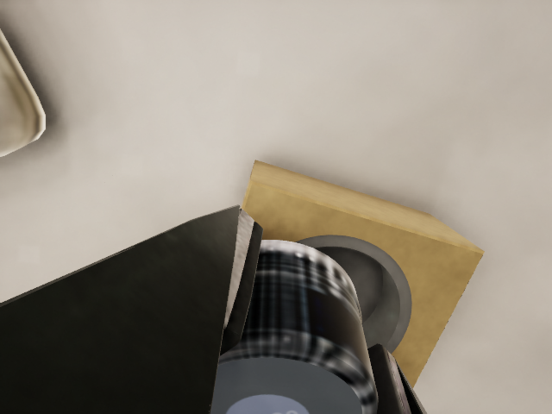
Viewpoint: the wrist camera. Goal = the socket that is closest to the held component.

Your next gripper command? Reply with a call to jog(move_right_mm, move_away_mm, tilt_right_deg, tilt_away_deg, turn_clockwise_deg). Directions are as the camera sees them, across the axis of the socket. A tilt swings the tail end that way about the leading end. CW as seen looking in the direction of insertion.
jog(11.3, 10.7, 3, -11, 0)
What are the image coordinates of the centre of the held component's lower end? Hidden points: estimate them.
(270, 309)
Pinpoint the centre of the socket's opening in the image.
(327, 313)
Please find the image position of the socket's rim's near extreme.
(318, 246)
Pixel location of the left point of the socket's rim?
(254, 324)
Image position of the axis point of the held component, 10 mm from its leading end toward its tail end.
(269, 355)
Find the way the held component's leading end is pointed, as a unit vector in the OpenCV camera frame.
[0.00, -0.47, 0.88]
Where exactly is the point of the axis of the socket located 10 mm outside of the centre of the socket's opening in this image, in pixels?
(335, 343)
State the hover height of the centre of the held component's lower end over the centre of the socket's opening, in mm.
12
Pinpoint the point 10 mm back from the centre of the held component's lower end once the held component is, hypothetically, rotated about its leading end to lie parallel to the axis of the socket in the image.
(270, 345)
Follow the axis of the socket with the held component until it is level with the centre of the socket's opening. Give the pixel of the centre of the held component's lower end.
(269, 279)
